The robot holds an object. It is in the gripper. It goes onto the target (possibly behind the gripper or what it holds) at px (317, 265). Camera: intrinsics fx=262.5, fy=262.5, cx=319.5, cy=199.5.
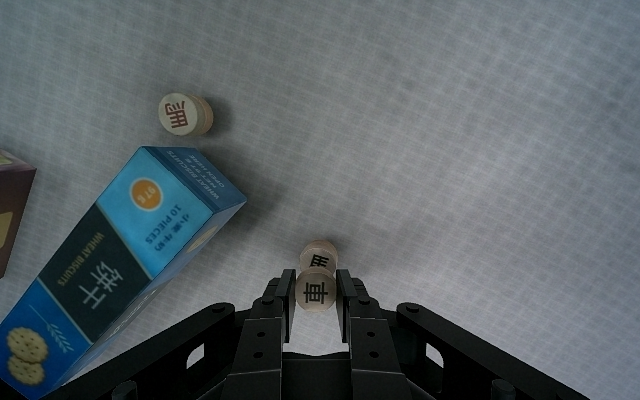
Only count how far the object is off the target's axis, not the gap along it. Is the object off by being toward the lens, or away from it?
Away from the lens, 5.6 mm.

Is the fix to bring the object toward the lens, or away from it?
Toward the lens, 5.6 mm.

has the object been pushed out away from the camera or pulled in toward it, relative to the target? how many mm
pushed out away from the camera, 5.6 mm

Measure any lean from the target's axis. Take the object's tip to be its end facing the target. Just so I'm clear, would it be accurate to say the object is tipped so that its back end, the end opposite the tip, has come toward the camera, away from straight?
Yes
